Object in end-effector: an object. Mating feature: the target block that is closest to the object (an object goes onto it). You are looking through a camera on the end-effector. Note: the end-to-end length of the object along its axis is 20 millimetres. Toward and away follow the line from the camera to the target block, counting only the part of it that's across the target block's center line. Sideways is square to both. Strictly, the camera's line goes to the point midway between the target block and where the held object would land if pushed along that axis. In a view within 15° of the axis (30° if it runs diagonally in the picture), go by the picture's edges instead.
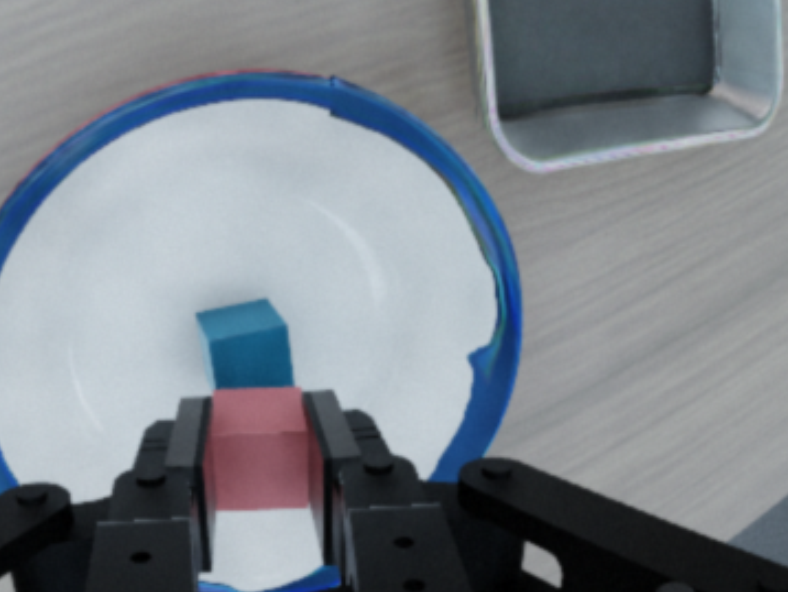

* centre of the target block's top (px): (253, 369)
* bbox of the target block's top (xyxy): [207, 323, 296, 413]
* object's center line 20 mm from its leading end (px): (260, 472)
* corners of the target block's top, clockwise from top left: (207, 340), (288, 323), (296, 395), (219, 413)
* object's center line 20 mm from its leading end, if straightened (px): (280, 470)
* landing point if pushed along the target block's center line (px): (243, 395)
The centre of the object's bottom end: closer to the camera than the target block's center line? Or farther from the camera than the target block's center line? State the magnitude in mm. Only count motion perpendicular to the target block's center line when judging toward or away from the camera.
farther, 5.5 mm
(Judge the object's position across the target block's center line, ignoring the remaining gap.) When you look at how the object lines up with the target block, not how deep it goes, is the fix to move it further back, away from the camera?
No
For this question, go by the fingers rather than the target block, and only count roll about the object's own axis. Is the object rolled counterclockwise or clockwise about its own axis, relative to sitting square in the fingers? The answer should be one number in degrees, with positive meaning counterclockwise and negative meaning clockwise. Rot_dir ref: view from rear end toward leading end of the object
-1
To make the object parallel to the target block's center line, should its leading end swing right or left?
left
